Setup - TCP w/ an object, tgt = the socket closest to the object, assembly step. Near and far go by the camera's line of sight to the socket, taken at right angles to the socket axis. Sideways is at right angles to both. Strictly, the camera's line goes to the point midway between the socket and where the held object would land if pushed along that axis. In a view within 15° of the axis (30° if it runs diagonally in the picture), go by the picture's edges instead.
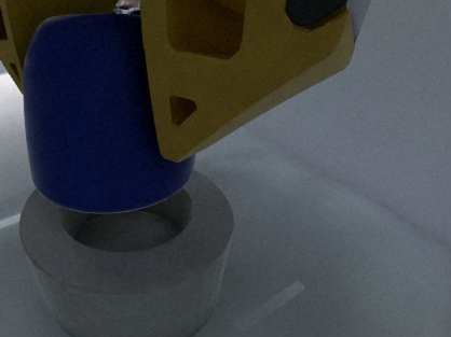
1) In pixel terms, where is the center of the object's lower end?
(112, 168)
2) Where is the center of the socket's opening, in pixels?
(125, 202)
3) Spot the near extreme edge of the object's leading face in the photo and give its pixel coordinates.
(112, 217)
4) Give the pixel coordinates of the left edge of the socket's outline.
(59, 206)
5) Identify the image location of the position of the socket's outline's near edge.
(130, 251)
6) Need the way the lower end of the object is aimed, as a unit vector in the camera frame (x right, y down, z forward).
[-0.24, 0.83, 0.50]
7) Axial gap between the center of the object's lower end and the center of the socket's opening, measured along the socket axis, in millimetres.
16.7 mm
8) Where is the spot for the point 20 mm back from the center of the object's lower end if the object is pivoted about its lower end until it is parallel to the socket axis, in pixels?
(115, 93)
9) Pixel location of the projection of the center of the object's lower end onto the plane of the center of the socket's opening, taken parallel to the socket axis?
(115, 219)
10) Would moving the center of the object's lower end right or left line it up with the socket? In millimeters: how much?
3.6 mm right
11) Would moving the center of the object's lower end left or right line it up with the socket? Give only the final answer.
right
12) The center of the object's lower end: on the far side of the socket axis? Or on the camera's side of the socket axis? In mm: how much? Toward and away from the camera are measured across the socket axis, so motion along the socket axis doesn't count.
8.2 mm to the camera's side
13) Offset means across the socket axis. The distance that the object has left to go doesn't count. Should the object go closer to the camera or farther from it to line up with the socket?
Farther
